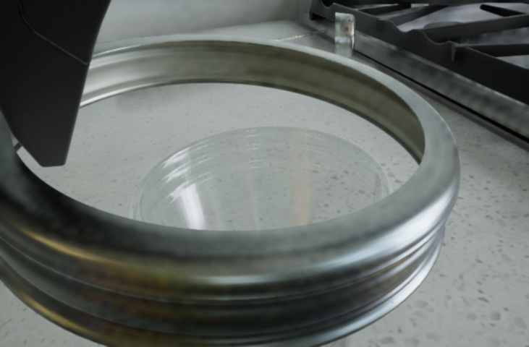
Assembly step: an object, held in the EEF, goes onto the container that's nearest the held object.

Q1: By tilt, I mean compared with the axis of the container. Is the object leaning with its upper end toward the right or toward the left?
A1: Its upper end is leaning toward the right.
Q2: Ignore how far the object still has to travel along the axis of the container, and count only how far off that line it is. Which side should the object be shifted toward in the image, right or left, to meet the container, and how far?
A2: Right, 7.5 mm
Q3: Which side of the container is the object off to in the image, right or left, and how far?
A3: Left, 7.5 mm
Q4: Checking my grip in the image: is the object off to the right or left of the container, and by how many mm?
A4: Left, 7.5 mm
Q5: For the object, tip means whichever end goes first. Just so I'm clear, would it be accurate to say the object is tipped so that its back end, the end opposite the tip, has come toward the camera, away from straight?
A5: Yes
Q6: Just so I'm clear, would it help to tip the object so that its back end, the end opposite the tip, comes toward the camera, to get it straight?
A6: No
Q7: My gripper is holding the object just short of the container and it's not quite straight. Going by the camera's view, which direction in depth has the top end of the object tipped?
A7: Toward the camera
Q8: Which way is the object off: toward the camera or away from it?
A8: Toward the camera, 33.9 mm.
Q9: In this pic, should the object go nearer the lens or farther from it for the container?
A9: Farther
